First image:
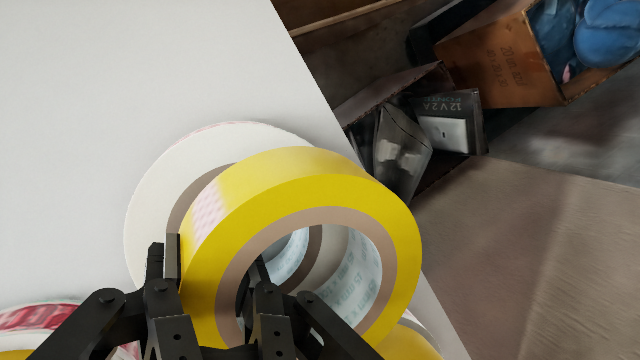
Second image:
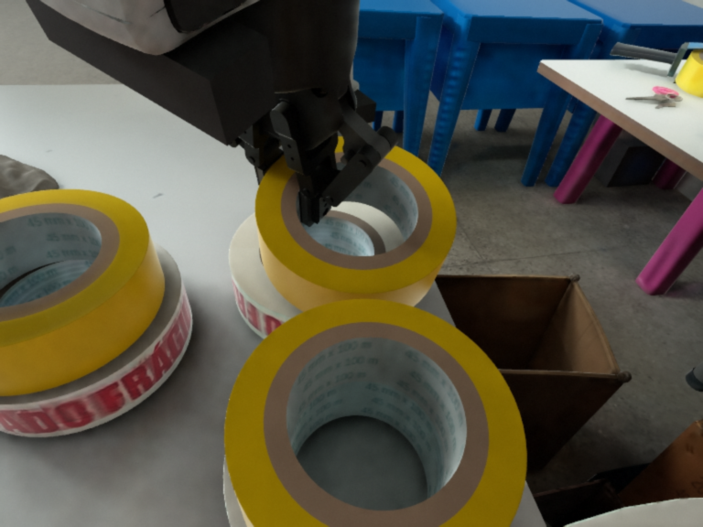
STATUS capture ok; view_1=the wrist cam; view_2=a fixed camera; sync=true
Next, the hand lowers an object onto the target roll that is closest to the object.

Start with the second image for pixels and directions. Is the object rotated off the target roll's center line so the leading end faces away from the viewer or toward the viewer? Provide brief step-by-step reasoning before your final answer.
If it were straight, the object would be seen about 48° from end-on
It's seen about 36° from end-on
Its back end leans 48 - 36 = 12° toward the viewer, so its leading end points away from the viewer
=> Away
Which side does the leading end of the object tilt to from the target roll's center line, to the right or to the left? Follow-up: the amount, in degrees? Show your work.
Leading end at (351, 243)
30 mm back along its center line: (355, 216)
If it were straight, that would be at (354, 209)
The difference has a component of 1.5 px to the right
At about 1.51 px/mm, that's 1.5 / 1.51 = 1.0 mm
Its back end leans asin(1.0 / 30) = 2° that way, so its leading end points to the left
=> Left, 2°
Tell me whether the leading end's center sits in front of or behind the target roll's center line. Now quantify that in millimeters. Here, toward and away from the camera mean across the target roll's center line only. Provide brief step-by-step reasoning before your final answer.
The second image: leading end at (351, 243), target roll at (323, 247)
The first image: leading end at (289, 249), target roll at (248, 237)
Let g be the gap along the axis, d the offset away from the second image's camera, and s the offset to the right in the second image
s ≈ 20.2 mm
In the second image it looks 4.1 mm out along the axis: 0.74 g + 0.67 d - 0.03 s = 4.1
In the first image it looks 13.3 mm out along the axis: 0.34 g - 0.93 d - 0.11 s = 13.3
Solving: g = 16.1 mm, d = -10.8 mm
=> In front, 10.8 mm
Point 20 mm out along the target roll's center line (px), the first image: (251, 249)
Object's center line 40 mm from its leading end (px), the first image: (312, 290)
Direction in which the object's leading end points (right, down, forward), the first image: [-0.36, -0.37, 0.85]
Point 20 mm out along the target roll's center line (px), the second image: (324, 227)
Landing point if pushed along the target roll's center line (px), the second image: (349, 259)
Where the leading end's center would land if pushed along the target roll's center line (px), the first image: (284, 239)
